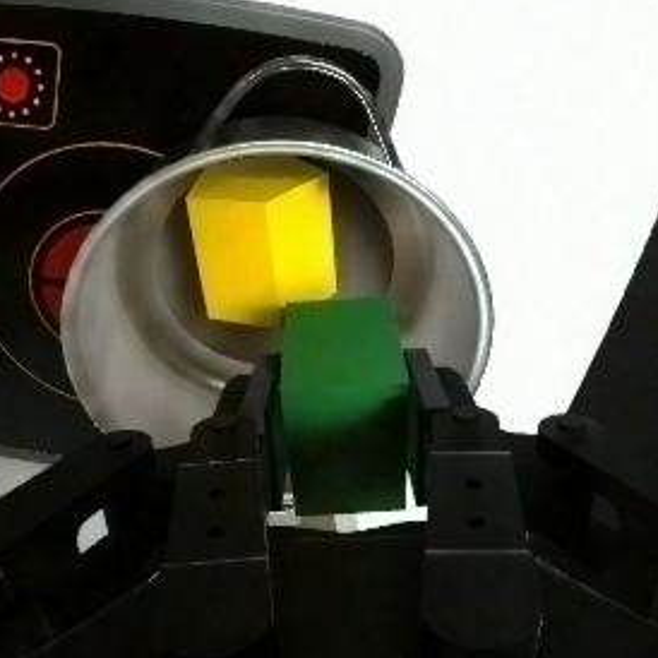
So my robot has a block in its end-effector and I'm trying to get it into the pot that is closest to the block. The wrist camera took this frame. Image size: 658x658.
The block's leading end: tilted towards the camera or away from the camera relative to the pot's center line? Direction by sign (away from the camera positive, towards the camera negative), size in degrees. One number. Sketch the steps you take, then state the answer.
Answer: If it were straight, the block would be seen about 37° from end-on
It's seen about 34° from end-on
Its rear end leans 37 - 34 = 3° towards the camera, so its leading end points away from the camera
Final answer: 3
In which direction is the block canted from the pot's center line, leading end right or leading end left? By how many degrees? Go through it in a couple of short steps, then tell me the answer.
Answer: Leading end at (341, 361)
30 mm back along its center line: (346, 435)
If it were straight, that would be at (355, 438)
The difference has a component of 8.6 px left
At about 4.38 px/mm, that's 8.6 / 4.38 = 2.0 mm
Its rear end leans asin(2.0 / 30) = 4° that way, so its leading end points right
Final answer: 4 degrees right
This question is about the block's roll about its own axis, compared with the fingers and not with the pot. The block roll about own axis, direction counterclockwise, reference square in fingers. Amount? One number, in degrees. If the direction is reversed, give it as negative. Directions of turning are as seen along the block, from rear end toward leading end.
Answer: 0
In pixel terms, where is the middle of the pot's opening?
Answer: (278, 356)
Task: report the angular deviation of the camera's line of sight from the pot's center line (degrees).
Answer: 36
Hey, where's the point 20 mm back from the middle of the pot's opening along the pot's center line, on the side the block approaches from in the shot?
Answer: (280, 402)
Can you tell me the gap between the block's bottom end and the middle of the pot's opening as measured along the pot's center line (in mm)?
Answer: 7.2
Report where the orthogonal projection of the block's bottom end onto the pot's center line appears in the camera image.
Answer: (279, 372)
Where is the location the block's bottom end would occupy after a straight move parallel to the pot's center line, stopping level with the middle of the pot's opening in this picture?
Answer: (339, 346)
